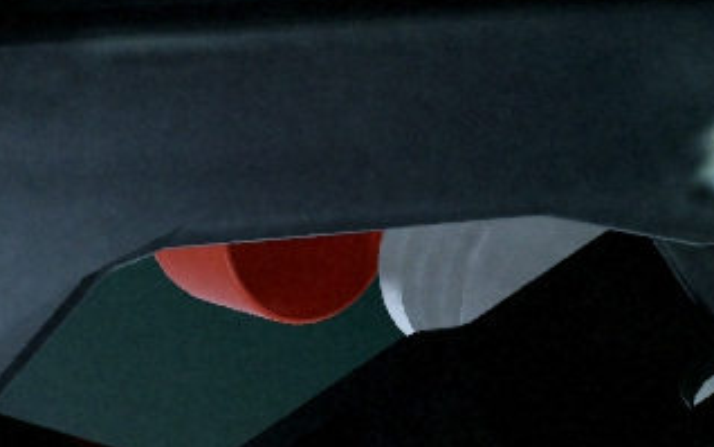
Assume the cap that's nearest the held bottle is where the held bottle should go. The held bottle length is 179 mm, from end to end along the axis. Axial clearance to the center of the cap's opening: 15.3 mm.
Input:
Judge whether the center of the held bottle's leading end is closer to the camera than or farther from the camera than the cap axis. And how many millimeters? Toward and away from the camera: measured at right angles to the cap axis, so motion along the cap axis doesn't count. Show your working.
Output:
Leading end at (451, 244), cap at (314, 208)
Gap along the axis ≈ 15.3 mm
Pushed straight in, it lands at (367, 228)
Its miss has a component of 55.6 px farther from the camera
Scale that way ≈ 5.97 px/mm
Offset = 55.6 / 5.97 = 9.3 mm
So: Farther, 9.3 mm

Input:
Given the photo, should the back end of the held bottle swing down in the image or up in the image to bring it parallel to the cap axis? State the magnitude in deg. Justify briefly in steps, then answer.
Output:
Leading end at (451, 244)
10 mm back along its center line: (506, 267)
If it were straight, that would be at (513, 256)
The difference has a component of 12.5 px down in the image
At about 8.73 px/mm, that's 12.5 / 8.73 = 1.4 mm
Its back end leans asin(1.4 / 10) = 8° that way, so its leading end points up in the image
So: Up, 8 degrees

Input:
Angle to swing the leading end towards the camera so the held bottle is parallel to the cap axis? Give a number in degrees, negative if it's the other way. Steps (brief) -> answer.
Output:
If it were straight, the held bottle would be seen about 46° from end-on
It's seen about 43° from end-on
Its back end leans 46 - 43 = 3° closer to the camera, so its leading end points farther from the camera
So: 3

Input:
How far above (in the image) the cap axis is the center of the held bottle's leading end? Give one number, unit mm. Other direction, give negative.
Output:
-1.3

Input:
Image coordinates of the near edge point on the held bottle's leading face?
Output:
(376, 229)

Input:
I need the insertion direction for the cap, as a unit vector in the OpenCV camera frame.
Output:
[-0.64, -0.08, 0.76]

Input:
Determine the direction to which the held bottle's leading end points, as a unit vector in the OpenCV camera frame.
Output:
[-0.56, -0.21, 0.80]
